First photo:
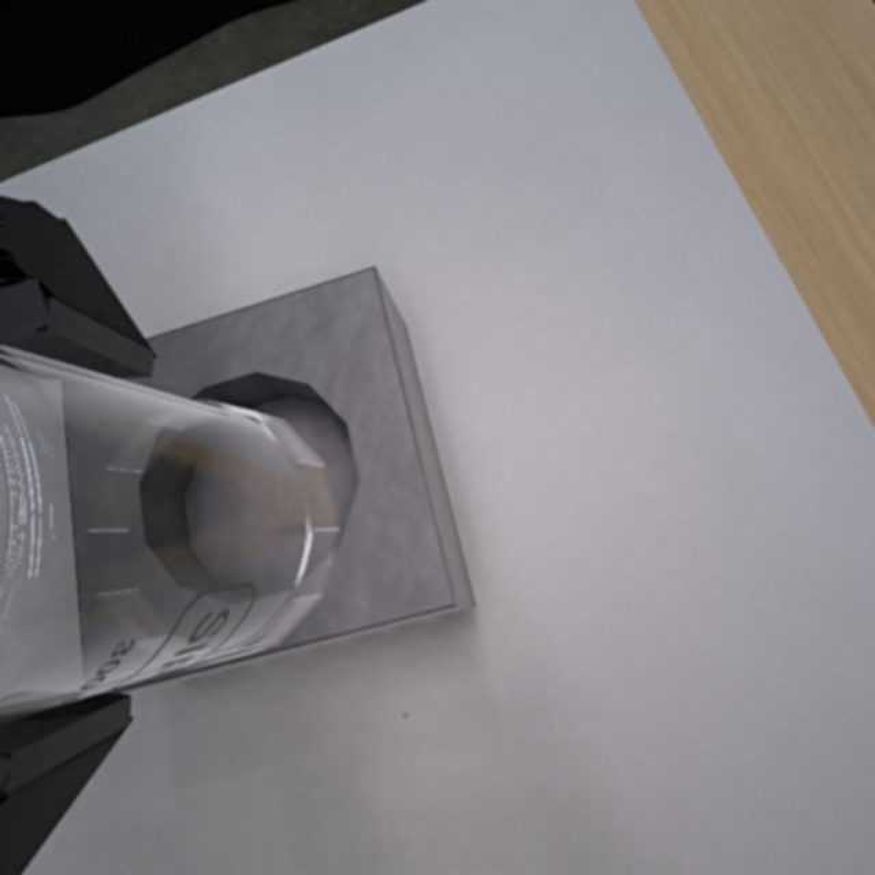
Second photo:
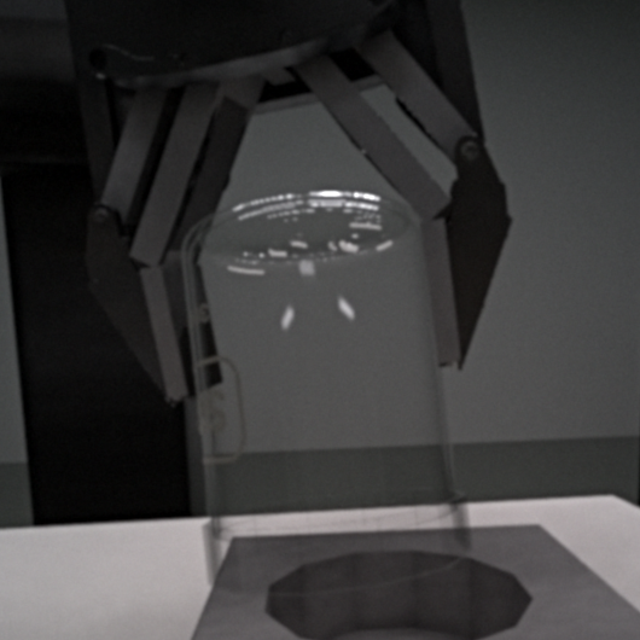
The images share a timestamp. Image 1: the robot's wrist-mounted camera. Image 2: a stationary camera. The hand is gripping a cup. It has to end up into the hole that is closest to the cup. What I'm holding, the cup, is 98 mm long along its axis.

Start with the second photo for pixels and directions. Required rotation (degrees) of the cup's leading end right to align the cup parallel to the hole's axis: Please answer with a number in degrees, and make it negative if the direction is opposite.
-5
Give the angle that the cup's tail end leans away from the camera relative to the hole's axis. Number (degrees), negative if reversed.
8
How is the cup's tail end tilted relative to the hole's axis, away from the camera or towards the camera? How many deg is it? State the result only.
away, 8°
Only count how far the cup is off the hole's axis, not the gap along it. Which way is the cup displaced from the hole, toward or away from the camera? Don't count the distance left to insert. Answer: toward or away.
away
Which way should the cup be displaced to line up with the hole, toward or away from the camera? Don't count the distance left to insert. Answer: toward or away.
toward
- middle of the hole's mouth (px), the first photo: (245, 482)
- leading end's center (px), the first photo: (227, 529)
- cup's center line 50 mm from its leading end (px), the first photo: (101, 530)
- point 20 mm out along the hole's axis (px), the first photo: (215, 470)
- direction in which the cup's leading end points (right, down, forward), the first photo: [0.29, 0.13, 0.95]
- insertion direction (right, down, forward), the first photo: [0.17, 0.25, 0.95]
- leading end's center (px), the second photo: (341, 561)
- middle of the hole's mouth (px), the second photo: (396, 591)
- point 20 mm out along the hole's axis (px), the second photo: (395, 525)
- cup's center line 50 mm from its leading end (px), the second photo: (323, 392)
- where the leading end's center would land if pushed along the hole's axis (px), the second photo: (342, 588)
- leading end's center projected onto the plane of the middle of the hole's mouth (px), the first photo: (240, 532)
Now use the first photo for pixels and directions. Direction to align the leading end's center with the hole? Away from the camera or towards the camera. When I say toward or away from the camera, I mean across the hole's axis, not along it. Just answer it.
away
